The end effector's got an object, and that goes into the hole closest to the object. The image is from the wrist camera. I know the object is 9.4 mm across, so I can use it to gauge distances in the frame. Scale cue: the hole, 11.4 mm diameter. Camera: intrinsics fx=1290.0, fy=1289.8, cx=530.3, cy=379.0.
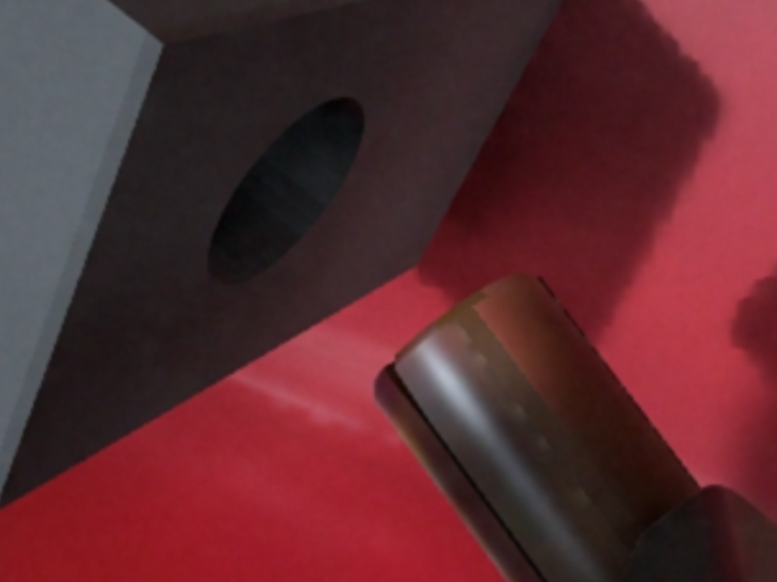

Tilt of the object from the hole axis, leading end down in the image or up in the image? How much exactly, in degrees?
up, 15 degrees

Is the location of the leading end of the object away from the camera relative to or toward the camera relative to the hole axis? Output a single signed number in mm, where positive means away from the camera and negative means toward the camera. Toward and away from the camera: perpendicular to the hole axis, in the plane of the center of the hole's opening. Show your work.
Leading end at (452, 331), hole at (288, 193)
Gap along the axis ≈ 11.6 mm
Pushed straight in, it lands at (260, 181)
Its miss has a component of 29.7 px toward the camera
Scale that way ≈ 7.79 px/mm
Offset = 29.7 / 7.79 = 3.8 mm
=> -3.8

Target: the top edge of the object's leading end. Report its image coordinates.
(534, 269)

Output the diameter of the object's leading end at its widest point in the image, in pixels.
206 px

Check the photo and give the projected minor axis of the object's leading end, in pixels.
38 px

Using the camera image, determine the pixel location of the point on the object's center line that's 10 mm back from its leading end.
(584, 508)

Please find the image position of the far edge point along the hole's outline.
(319, 217)

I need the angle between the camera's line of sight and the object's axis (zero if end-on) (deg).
79 degrees

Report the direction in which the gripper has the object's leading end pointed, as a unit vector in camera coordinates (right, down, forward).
[-0.60, -0.79, 0.12]

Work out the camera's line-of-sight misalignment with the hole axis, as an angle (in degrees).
69 degrees

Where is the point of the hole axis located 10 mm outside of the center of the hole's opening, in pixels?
(444, 315)
